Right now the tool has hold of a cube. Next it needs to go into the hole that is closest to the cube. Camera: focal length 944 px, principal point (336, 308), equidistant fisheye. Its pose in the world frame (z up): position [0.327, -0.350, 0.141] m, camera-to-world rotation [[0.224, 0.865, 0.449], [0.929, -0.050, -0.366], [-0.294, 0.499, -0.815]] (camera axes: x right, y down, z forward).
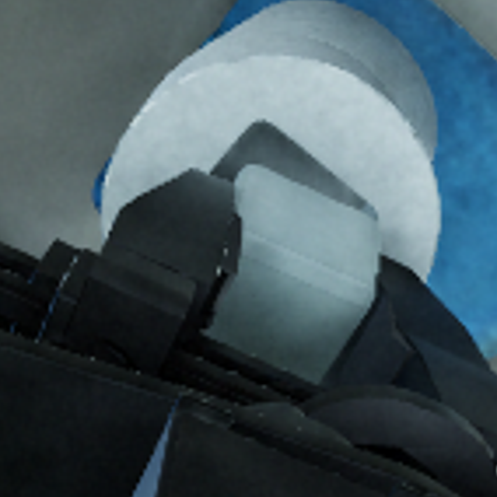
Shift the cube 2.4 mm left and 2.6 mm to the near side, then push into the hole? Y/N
No. Tilt the cube's rear end 6° right and 11° to the near side, pivoting on its leading end. Twist it 15° clockwise, as seen from its rear end. Then make that move, and slide it straight in.

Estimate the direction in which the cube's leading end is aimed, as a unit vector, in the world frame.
[-0.09, -0.23, -0.97]

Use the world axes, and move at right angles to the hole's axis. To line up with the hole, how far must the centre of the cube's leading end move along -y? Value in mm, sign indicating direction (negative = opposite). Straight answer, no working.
1.7

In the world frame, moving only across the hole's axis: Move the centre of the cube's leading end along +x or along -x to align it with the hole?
-x

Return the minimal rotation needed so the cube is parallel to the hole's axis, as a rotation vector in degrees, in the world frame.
[-9, -8, 3]
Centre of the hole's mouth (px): (270, 226)
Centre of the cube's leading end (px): (284, 246)
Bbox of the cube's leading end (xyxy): [190, 155, 384, 328]
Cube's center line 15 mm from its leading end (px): (275, 295)
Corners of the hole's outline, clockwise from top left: (259, 112), (385, 217), (280, 332), (155, 236)
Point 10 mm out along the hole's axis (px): (270, 246)
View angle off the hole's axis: 18°
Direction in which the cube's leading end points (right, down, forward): [0.05, -0.55, 0.83]
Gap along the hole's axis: 2.6 mm
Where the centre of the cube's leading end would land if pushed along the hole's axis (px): (284, 241)
